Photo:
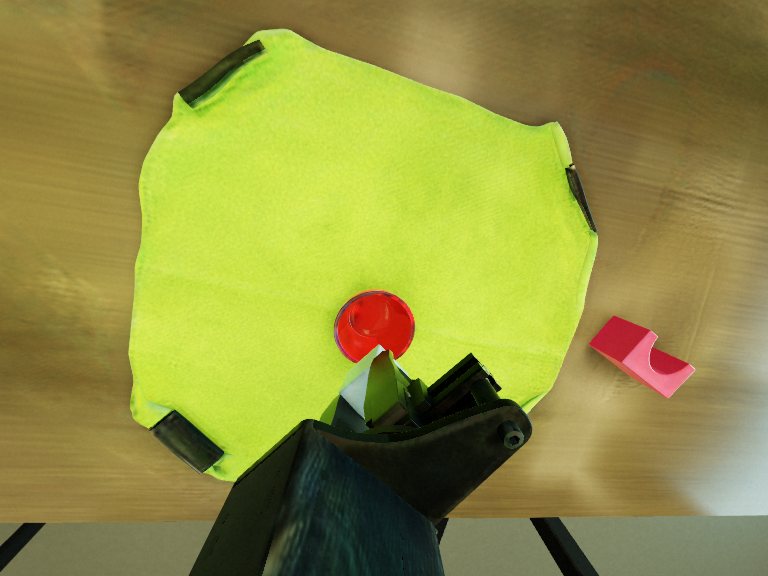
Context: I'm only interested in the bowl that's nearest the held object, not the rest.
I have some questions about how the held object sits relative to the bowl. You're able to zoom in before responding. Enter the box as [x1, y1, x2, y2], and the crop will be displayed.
[290, 270, 470, 450]
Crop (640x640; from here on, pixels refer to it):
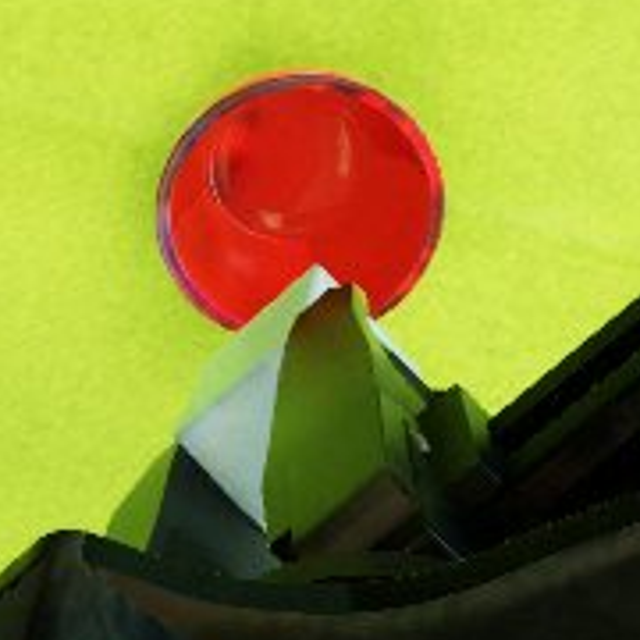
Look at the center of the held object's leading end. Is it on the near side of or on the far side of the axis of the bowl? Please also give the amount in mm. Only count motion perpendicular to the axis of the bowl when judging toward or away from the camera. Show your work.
Leading end at (311, 366), bowl at (303, 215)
Gap along the axis ≈ 15.9 mm
Pushed straight in, it lands at (301, 313)
Its miss has a component of 95.1 px to the far side
Scale that way ≈ 5.52 px/mm
Offset = 95.1 / 5.52 = 17.2 mm
Answer: far side, 17.2 mm
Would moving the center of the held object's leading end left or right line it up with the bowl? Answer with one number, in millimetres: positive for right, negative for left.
4.0
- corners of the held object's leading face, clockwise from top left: (202, 361), (318, 259), (423, 370), (305, 468)
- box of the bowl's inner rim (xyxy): [170, 90, 431, 332]
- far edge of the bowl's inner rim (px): (329, 329)
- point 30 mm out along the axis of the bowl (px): (326, 306)
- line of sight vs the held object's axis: 25°
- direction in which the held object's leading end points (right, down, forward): [0.06, -0.15, 0.99]
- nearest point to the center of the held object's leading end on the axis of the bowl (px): (314, 259)
